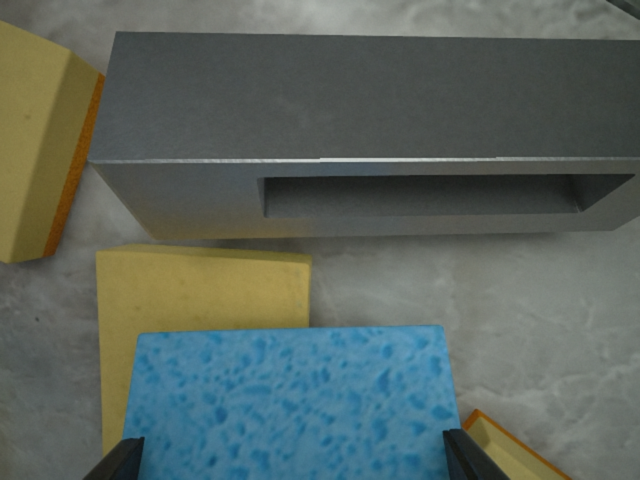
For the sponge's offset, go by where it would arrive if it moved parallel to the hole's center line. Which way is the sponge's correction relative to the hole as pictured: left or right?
Right
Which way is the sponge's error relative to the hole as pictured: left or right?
Left
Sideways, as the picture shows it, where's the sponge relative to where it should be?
Too far left
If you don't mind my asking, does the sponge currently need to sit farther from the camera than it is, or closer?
closer
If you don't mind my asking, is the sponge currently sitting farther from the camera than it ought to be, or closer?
farther
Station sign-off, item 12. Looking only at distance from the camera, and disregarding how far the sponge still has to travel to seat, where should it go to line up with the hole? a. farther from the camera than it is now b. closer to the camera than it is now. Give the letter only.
b
